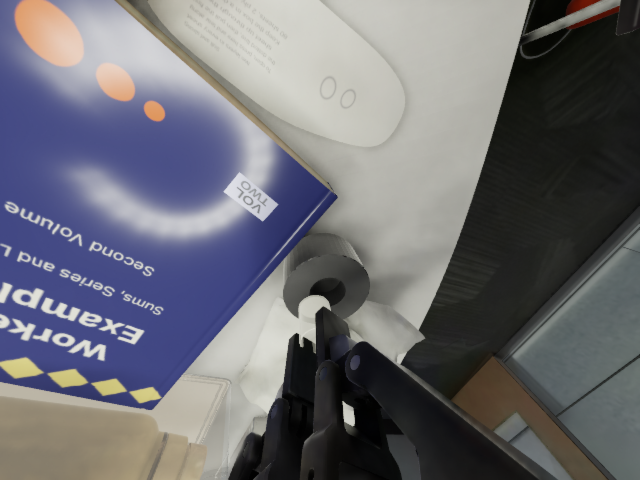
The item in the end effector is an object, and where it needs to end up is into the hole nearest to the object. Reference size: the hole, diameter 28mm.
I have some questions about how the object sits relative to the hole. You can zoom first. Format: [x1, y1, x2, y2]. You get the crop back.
[250, 250, 350, 350]
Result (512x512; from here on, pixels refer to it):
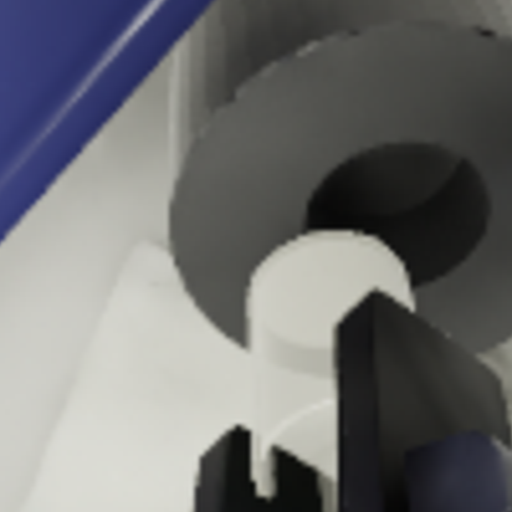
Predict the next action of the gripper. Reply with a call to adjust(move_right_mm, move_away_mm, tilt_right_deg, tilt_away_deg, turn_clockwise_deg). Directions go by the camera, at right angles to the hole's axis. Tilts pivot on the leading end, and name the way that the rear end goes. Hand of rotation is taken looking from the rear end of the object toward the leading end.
adjust(12.1, -3.1, 1, 0, 0)
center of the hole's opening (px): x=398, y=219
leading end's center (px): x=327, y=289
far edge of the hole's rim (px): x=411, y=288
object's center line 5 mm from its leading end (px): x=331, y=315
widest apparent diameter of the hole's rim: 189 px
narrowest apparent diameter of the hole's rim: 145 px
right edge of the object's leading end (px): x=405, y=272
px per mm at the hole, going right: 6.7
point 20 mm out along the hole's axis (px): x=424, y=319
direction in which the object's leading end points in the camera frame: [-0.12, -0.45, 0.89]
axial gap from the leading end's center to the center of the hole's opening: 7.4 mm
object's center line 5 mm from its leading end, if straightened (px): x=332, y=314
